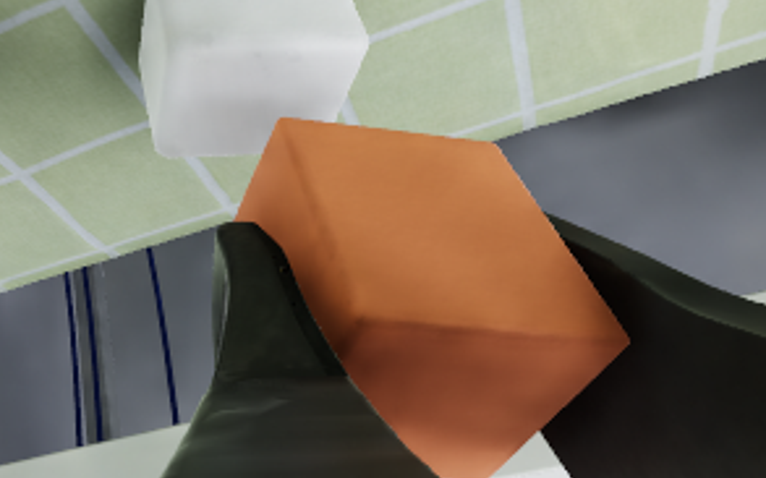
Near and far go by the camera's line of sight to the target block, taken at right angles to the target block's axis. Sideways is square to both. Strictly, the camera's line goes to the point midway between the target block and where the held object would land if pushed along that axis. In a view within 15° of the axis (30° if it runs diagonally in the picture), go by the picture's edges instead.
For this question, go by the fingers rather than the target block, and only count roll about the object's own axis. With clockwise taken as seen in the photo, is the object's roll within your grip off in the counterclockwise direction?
No

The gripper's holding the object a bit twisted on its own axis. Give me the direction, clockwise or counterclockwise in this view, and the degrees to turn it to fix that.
Counterclockwise, 12°

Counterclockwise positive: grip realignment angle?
+12°

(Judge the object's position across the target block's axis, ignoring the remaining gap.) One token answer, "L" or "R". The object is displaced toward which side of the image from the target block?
R

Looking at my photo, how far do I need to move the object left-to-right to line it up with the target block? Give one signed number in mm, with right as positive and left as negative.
-8.8 mm

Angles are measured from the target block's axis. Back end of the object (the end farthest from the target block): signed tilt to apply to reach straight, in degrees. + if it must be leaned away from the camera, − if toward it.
12°

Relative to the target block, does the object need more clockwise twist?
No.

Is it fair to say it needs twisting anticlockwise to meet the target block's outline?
Yes

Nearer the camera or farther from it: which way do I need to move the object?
Nearer the camera.

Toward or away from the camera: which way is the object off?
Away from the camera

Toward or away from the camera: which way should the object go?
Toward the camera
